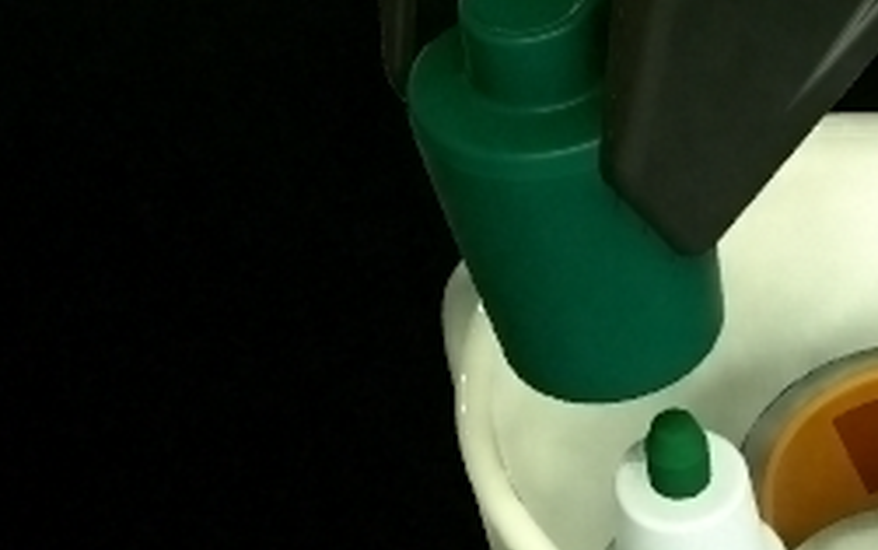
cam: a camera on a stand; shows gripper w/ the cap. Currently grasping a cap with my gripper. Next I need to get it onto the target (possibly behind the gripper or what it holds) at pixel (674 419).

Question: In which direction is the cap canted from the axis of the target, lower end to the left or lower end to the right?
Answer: Right
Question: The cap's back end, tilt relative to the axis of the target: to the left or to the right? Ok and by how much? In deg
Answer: Left, 9.2°
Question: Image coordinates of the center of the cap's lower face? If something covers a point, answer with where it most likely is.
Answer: (615, 327)
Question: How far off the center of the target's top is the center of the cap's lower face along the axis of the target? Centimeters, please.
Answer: 1.06 cm
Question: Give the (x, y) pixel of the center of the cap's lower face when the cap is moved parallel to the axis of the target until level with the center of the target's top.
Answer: (619, 425)
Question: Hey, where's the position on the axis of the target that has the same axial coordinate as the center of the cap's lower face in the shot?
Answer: (672, 322)
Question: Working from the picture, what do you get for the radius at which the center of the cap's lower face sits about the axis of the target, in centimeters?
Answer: 0.44 cm
